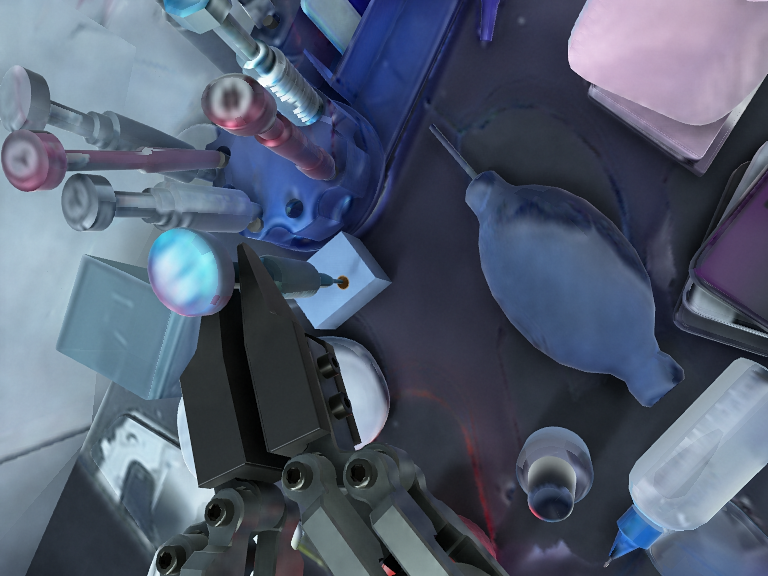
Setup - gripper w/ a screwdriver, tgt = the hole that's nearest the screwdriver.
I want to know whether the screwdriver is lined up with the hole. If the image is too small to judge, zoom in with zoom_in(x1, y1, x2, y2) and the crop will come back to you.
zoom_in(290, 220, 390, 320)
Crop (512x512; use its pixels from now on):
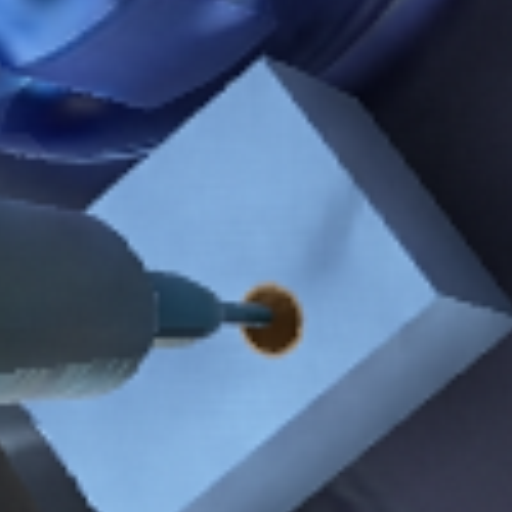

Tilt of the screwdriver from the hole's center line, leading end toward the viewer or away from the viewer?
away

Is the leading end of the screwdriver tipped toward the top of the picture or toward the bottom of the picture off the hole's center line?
up

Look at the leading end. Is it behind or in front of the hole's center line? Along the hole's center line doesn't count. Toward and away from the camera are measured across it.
in front

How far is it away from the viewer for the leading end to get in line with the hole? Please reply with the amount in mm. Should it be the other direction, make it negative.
2
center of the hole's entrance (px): (271, 320)
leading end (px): (270, 316)
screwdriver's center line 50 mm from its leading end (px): (53, 302)
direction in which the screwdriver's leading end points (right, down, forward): [0.22, 0.01, 0.98]
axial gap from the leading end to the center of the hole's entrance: 5 mm
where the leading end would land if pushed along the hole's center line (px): (293, 321)
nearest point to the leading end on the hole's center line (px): (247, 314)
